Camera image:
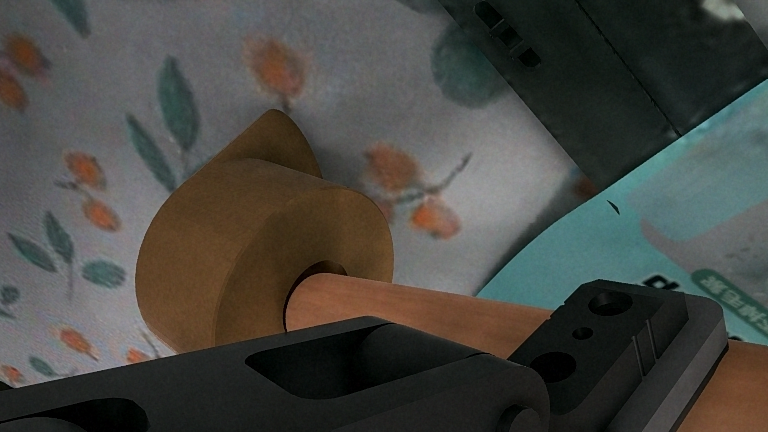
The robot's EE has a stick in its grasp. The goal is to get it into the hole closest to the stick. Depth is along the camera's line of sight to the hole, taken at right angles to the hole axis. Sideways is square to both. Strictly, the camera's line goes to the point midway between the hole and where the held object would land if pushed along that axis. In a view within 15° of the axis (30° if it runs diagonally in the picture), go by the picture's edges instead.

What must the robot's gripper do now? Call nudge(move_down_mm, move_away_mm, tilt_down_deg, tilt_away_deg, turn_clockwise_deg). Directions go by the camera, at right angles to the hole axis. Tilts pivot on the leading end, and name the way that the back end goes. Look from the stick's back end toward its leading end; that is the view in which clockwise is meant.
nudge(-2.9, 1.6, 8, 15, 0)

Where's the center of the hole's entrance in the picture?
(317, 302)

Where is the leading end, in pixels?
(317, 312)

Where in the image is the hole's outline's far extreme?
(341, 315)

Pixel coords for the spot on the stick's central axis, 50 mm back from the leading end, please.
(428, 342)

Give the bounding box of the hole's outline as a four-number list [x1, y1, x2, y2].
[282, 260, 349, 344]

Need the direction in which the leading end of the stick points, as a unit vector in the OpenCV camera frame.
[-0.66, -0.02, 0.75]

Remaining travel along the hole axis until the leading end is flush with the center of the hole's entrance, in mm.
3.1 mm

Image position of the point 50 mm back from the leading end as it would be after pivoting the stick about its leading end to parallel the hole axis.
(443, 381)

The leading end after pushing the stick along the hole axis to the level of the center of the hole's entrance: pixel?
(310, 308)
